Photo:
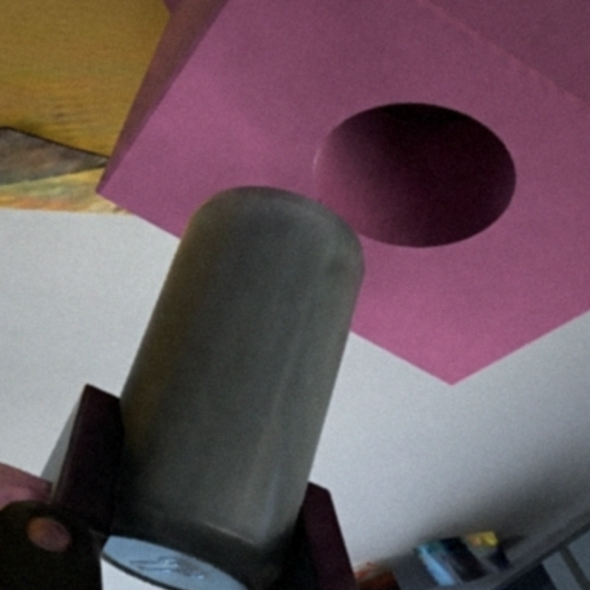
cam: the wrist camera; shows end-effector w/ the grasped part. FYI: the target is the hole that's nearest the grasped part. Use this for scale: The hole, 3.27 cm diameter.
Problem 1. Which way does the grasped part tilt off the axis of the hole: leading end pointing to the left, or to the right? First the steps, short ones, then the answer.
Leading end at (277, 242)
50 mm back along its center line: (178, 539)
If it were straight, that would be at (197, 532)
The difference has a component of 19.6 px to the left
At about 7.63 px/mm, that's 19.6 / 7.63 = 2.6 mm
Its tail end leans asin(2.6 / 50) = 3° that way, so its leading end points to the right
Answer: right
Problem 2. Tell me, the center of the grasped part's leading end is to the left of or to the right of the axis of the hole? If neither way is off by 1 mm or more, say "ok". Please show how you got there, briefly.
Leading end at (277, 242), hole at (410, 181)
Gap along the axis ≈ 20.8 mm
Pushed straight in, it lands at (303, 150)
Its miss has a component of 112.1 px to the left
Scale that way ≈ 6.07 px/mm
Offset = 112.1 / 6.07 = 18.5 mm
Answer: left
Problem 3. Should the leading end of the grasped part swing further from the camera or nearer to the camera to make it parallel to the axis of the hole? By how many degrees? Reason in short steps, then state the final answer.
If it were straight, the grasped part would be seen about 50° from end-on
It's seen about 56° from end-on
Its tail end leans 56 - 50 = 6° further from the camera, so its leading end points nearer to the camera
Answer: 6 degrees further
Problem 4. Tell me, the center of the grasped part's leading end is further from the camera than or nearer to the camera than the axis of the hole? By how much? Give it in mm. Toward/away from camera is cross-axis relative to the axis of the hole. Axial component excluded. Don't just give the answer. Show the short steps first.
Leading end at (277, 242), hole at (410, 181)
Gap along the axis ≈ 20.8 mm
Pushed straight in, it lands at (303, 150)
Its miss has a component of 10.1 px nearer to the camera
Scale that way ≈ 4.43 px/mm
Offset = 10.1 / 4.43 = 2.3 mm
Answer: 2.3 mm nearer
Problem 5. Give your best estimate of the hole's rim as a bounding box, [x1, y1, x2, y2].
[313, 103, 515, 247]
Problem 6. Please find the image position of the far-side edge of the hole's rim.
(391, 244)
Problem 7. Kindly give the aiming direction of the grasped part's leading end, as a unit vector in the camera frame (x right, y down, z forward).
[0.32, -0.85, 0.42]
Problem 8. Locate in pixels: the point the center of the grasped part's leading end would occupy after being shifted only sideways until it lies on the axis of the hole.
(393, 276)
